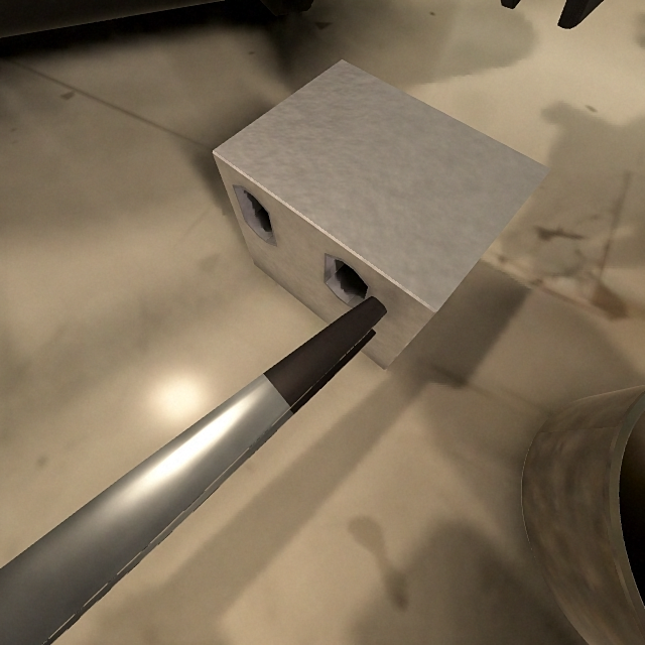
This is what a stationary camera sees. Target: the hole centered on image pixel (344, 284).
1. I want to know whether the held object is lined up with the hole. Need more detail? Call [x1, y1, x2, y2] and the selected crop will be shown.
[160, 170, 550, 560]
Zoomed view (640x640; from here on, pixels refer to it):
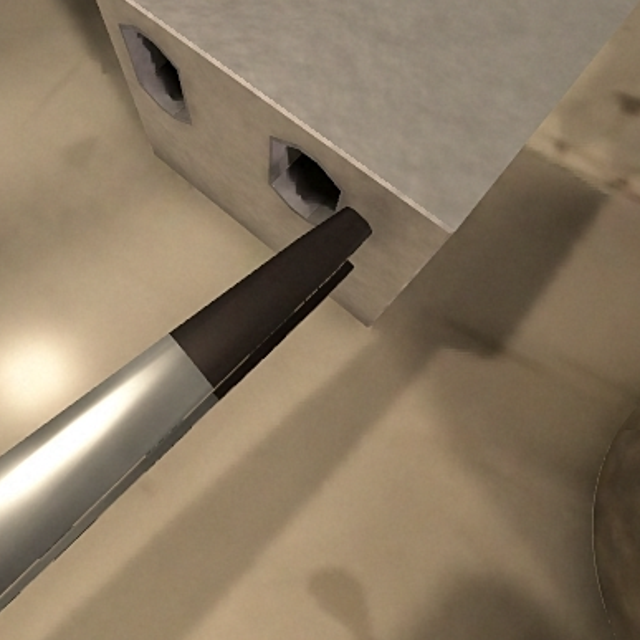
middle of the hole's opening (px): (302, 187)
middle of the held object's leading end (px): (350, 239)
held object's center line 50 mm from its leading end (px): (68, 476)
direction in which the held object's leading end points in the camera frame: [0.75, -0.59, 0.29]
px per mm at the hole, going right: 5.9
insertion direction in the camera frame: [0.66, -0.70, 0.28]
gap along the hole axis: 4 mm
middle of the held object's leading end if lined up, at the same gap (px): (287, 203)
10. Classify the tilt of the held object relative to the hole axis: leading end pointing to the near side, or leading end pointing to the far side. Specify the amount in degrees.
far side, 1 degree
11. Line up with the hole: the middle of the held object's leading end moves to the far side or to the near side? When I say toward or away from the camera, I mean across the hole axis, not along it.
far side
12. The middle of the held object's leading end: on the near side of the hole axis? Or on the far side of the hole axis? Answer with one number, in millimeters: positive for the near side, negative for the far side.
6
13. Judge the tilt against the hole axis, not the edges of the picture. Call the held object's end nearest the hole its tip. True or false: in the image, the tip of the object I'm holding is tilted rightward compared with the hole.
True
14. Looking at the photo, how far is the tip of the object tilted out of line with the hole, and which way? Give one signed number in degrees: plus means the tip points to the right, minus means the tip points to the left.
8°
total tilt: 8 degrees
